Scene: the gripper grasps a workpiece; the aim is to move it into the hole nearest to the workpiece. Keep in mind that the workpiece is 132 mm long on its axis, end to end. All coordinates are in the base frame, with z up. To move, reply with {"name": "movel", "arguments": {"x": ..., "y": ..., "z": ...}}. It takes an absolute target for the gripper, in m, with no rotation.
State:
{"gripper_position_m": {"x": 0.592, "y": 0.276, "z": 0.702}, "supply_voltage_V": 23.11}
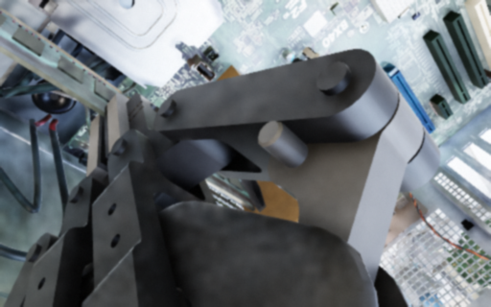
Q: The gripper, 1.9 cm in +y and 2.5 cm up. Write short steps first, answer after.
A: Now at {"x": 0.592, "y": 0.276, "z": 0.702}
Move by {"x": 0.000, "y": 0.019, "z": 0.025}
x: 0.592 + 0.000 = 0.592
y: 0.276 + 0.019 = 0.295
z: 0.702 + 0.025 = 0.727
Final answer: {"name": "movel", "arguments": {"x": 0.592, "y": 0.295, "z": 0.727}}
